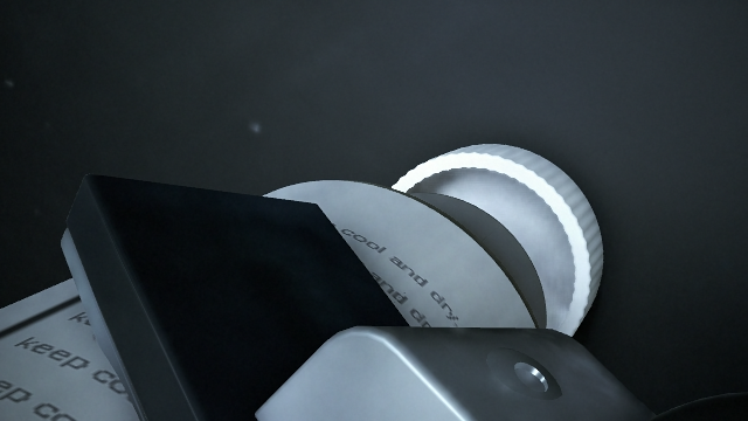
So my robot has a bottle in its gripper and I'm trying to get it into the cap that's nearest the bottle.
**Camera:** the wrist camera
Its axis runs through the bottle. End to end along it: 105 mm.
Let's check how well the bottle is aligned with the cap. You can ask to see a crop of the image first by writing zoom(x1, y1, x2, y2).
zoom(320, 31, 710, 421)
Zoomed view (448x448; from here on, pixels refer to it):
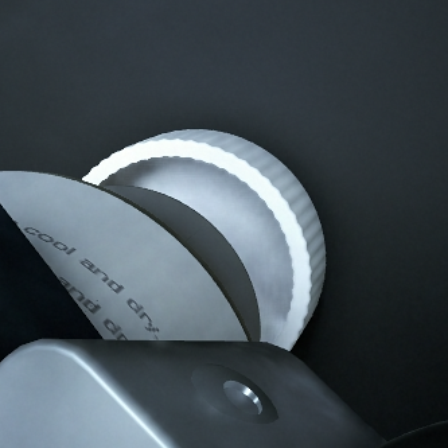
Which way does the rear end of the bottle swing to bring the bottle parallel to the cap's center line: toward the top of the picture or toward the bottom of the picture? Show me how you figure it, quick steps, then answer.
Leading end at [128, 315]
10 mm back along its center line: [98, 342]
If it were straight, that would be at [101, 338]
The difference has a component of 5.2 px toward the bottom of the picture
At about 7.85 px/mm, that's 5.2 / 7.85 = 0.7 mm
Its rear end leans asin(0.7 / 10) = 4° that way, so its leading end points toward the top of the picture
Answer: up
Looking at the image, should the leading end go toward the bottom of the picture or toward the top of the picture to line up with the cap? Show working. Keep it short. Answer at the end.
Leading end at [128, 315], cap at [175, 272]
Gap along the axis ≈ 20.4 mm
Pushed straight in, it lands at [174, 277]
Its miss has a component of 4.6 px toward the bottom of the picture
Scale that way ≈ 6.54 px/mm
Offset = 4.6 / 6.54 = 0.7 mm
Answer: up
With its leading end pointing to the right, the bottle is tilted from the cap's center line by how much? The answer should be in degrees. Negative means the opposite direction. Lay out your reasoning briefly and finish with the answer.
Leading end at [128, 315]
10 mm back along its center line: [98, 342]
If it were straight, that would be at [101, 338]
The difference has a component of 2.7 px to the left
At about 7.76 px/mm, that's 2.7 / 7.76 = 0.3 mm
Its rear end leans asin(0.3 / 10) = 2° that way, so its leading end points to the right
Answer: 2
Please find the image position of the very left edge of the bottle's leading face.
[10, 298]
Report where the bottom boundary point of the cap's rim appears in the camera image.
[172, 385]
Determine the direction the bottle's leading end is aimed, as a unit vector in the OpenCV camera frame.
[0.42, -0.24, 0.87]
